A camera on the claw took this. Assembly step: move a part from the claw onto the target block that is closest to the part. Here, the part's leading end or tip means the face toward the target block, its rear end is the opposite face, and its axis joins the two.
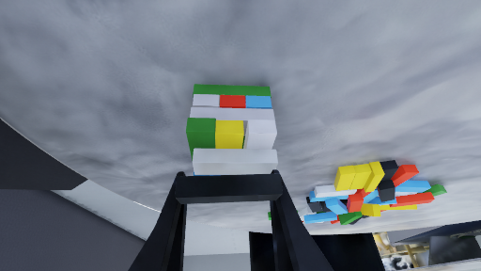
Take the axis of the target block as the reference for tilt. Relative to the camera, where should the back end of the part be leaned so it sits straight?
Toward the camera

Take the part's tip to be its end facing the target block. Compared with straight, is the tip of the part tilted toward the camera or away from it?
The tip is tilted 8° toward the camera.

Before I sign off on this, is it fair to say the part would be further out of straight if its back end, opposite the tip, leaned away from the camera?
Yes
